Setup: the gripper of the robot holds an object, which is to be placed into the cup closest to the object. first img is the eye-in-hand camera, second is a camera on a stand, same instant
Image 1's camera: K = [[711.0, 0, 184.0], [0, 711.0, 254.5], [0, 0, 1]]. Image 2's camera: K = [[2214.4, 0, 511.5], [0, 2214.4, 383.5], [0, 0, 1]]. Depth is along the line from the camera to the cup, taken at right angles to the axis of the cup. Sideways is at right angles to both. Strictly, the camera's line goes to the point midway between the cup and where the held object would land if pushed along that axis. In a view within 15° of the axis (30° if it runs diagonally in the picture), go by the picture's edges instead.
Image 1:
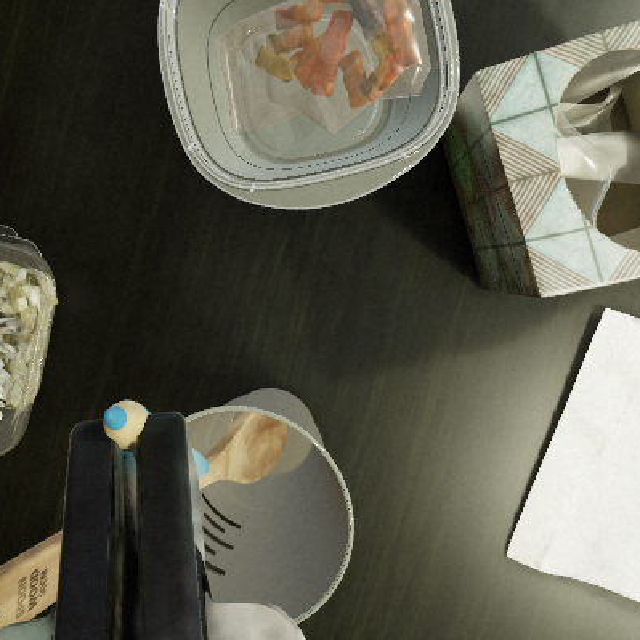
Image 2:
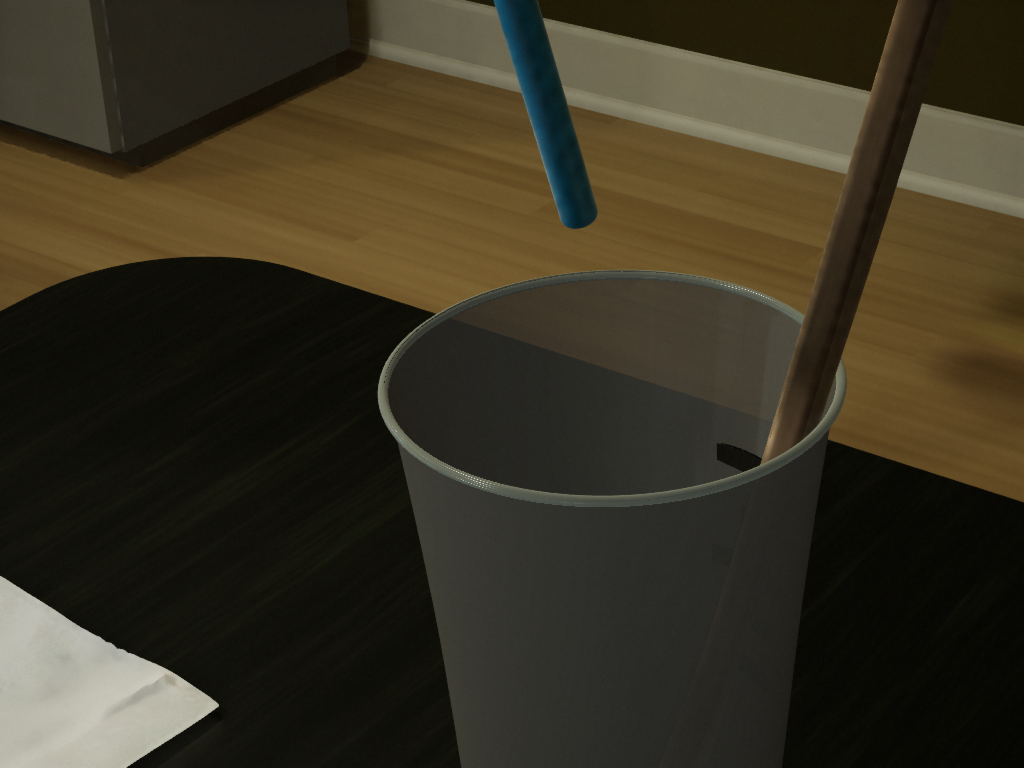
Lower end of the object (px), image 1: (199,466)
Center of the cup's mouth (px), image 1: (238,520)
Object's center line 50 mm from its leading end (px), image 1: (188,460)
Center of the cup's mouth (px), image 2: (610,373)
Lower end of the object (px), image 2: (580,218)
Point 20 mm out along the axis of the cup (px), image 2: (608,288)
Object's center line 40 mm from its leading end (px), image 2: (528,43)
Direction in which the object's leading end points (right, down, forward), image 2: [0.24, 0.70, 0.67]
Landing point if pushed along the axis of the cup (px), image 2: (588,468)
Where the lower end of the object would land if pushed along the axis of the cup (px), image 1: (221,433)
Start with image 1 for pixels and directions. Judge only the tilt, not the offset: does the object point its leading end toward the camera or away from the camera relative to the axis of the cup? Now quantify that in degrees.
Away, 18 degrees
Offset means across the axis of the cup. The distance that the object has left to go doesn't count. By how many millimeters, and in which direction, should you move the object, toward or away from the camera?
30.7 mm away from the camera
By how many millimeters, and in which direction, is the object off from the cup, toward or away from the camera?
30.7 mm toward the camera
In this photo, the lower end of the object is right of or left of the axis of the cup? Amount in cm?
Left, 2.27 cm
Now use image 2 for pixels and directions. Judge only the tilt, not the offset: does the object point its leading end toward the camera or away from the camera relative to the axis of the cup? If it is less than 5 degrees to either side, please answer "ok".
Away
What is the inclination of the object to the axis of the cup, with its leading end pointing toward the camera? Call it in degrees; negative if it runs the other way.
-15
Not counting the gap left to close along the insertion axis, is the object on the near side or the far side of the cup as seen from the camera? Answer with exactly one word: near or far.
near
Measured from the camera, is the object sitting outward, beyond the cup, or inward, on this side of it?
Inward
